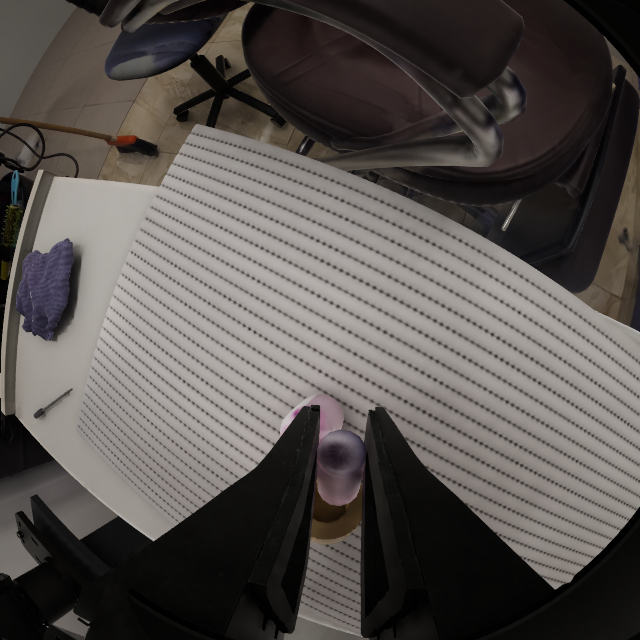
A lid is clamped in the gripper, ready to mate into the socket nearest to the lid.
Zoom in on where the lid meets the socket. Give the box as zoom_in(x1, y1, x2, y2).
zoom_in(270, 420, 410, 560)
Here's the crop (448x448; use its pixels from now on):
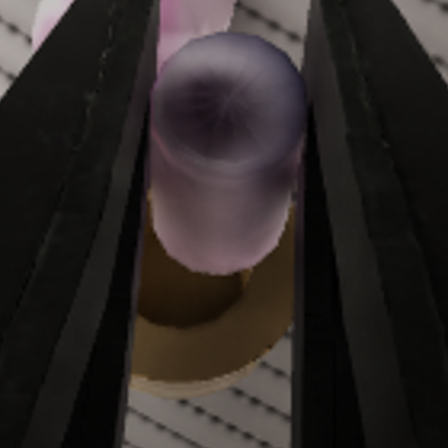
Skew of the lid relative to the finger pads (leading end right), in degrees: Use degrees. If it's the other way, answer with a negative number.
0
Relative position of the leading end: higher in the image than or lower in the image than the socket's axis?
Lower
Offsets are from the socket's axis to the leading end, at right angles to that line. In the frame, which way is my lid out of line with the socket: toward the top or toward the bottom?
bottom
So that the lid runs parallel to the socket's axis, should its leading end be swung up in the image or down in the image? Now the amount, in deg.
Up, 2°
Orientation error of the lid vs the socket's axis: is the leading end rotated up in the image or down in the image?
Down
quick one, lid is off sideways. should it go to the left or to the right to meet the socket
to the left
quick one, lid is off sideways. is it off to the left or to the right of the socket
to the right
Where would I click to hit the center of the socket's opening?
[180, 259]
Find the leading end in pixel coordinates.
[219, 212]
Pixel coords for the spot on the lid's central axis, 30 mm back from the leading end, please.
[227, 123]
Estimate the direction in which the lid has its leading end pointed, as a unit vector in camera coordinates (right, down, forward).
[0.02, 0.70, 0.71]
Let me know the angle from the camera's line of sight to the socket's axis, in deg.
11°
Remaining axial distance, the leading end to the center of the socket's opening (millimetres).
Unclear when looking along the axis: roughly 25 to 42 mm. A side view would settle it.
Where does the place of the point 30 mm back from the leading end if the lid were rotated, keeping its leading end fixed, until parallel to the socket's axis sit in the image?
[232, 132]
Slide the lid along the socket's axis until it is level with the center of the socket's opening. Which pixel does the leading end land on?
[209, 266]
